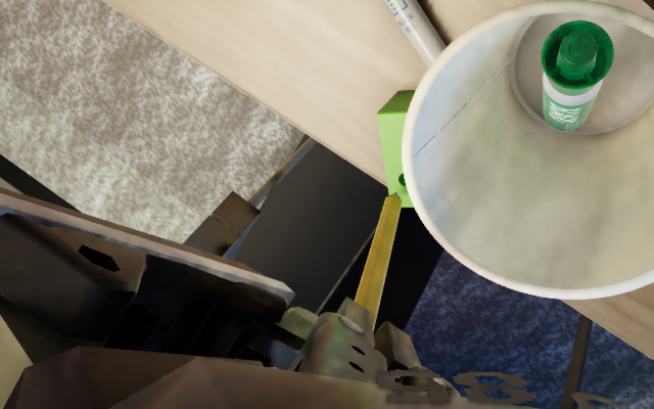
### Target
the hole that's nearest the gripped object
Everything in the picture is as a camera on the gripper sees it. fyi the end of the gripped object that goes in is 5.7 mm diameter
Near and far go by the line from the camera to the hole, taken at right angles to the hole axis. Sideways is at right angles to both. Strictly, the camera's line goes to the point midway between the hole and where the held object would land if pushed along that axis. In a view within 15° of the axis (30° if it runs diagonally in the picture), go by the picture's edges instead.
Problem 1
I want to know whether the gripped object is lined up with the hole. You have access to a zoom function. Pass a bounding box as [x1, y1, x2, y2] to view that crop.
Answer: [350, 150, 460, 260]
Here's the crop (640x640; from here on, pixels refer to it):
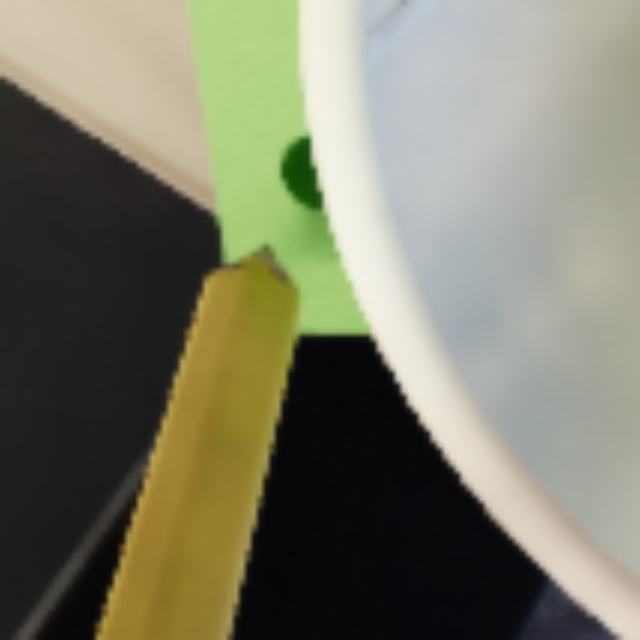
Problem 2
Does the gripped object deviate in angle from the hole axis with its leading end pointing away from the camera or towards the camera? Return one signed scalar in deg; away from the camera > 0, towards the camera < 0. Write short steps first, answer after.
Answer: If it were straight, the gripped object would be seen about 31° from end-on
It's seen about 16° from end-on
Its rear end leans 31 - 16 = 15° towards the camera, so its leading end points away from the camera
=> 15
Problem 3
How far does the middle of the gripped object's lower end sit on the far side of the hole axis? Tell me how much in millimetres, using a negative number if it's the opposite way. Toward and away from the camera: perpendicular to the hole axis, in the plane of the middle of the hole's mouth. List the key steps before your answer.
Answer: Leading end at (266,247), hole at (321,173)
Gap along the axis ≈ 0.9 mm
Pushed straight in, it lands at (270,243)
Its miss has a component of 86.0 px away from the camera
Scale that way ≈ 11.58 px/mm
Offset = 86.0 / 11.58 = 7.4 mm
=> 7.4
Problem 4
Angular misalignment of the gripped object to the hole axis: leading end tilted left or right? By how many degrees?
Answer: Left, 6°
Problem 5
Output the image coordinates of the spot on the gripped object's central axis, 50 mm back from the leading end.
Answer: (210,461)
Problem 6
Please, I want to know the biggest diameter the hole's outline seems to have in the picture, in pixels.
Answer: 85 px
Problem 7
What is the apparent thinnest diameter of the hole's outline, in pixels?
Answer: 74 px
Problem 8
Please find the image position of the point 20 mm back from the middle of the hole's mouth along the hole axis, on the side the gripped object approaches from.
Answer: (237,291)
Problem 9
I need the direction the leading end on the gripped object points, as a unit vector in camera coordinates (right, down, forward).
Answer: [0.16, -0.29, 0.94]
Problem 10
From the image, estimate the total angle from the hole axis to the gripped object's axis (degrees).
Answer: 17°
